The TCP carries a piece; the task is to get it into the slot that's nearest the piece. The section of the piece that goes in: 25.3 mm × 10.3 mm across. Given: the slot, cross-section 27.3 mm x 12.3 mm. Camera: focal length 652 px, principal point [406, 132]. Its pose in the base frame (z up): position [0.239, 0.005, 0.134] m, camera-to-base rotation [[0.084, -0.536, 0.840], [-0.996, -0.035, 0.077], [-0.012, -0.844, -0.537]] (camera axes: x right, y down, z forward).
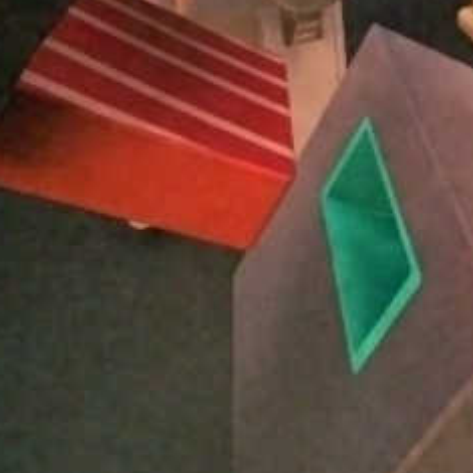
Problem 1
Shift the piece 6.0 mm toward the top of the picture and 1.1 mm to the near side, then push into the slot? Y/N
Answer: No. That move goes the wrong way. Turn the piece 2.4° counterclockwise, as seen from its back end. Move the piece 6.0 mm toward the bottom of the picture and 1.1 mm to the near side. Then guide it straight in.
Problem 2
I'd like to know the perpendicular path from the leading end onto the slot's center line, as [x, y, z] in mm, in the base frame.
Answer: [-4.6, 1.0, -3.9]
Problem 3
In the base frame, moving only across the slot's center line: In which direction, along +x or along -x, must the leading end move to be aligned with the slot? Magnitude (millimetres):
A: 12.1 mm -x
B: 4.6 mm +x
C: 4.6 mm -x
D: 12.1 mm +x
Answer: C
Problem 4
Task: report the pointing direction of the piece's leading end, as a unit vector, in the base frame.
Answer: [0.26, -0.81, -0.52]
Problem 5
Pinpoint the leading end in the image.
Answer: [272, 145]
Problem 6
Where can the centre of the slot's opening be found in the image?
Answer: [361, 228]
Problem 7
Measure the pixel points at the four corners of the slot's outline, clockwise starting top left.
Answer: [366, 127], [412, 271], [354, 354], [325, 197]
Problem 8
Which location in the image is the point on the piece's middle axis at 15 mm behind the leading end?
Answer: [136, 98]
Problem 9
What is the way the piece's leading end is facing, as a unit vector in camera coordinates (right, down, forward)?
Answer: [0.84, 0.33, 0.43]
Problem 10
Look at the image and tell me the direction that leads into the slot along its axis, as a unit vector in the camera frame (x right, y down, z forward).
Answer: [0.84, 0.32, 0.43]
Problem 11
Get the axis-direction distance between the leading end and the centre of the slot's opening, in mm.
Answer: 13.1
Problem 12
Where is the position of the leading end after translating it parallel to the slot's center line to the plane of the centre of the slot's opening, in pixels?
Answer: [373, 179]
